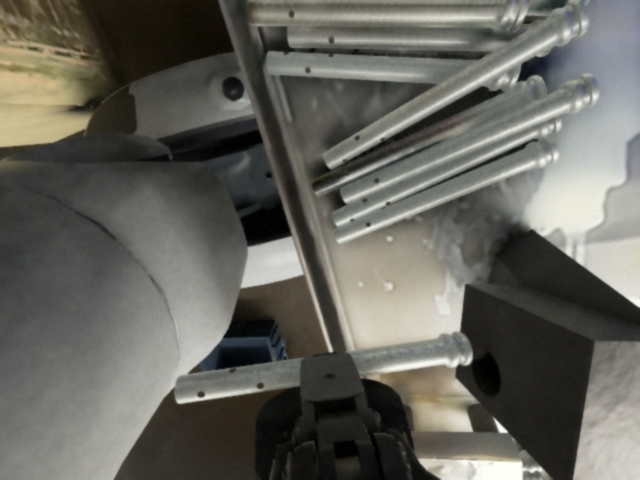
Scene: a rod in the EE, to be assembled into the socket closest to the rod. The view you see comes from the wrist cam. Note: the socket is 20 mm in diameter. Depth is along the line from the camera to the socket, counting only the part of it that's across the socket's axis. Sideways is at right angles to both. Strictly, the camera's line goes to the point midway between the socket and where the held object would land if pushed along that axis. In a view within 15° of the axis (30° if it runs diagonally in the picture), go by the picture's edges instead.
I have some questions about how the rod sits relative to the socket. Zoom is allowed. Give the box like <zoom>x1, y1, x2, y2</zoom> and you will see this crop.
<zoom>340, 240, 560, 460</zoom>
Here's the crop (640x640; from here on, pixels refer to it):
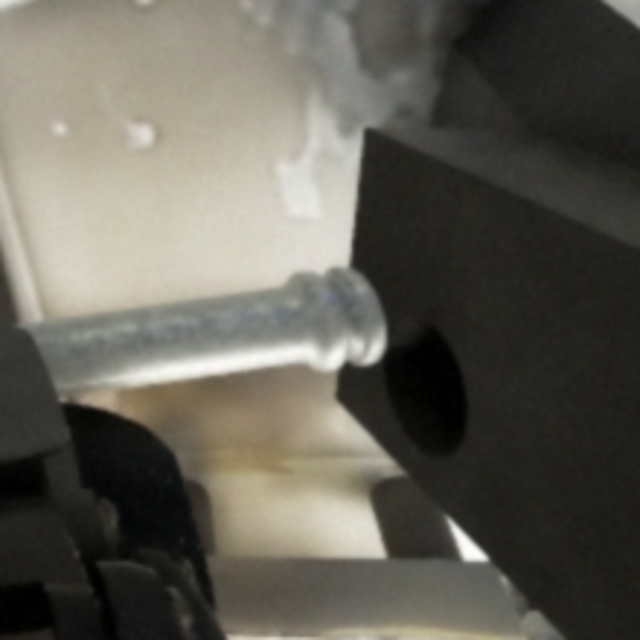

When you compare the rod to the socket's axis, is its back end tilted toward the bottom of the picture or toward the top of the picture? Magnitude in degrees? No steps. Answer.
7.8° down

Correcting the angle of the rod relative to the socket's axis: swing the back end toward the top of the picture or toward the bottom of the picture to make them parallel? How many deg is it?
7.8° up

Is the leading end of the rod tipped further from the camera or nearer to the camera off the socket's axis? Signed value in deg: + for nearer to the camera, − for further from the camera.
5.0

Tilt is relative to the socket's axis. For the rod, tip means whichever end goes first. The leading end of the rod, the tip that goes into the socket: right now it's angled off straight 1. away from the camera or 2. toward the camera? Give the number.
2
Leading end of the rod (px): (362, 313)
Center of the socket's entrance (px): (422, 385)
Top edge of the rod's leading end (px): (347, 264)
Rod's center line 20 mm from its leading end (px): (239, 331)
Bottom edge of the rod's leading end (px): (376, 363)
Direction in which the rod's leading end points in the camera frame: [0.99, -0.12, 0.07]
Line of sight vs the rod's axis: 64.5°
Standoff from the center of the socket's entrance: 9.1 mm
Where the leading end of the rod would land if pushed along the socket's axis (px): (416, 313)
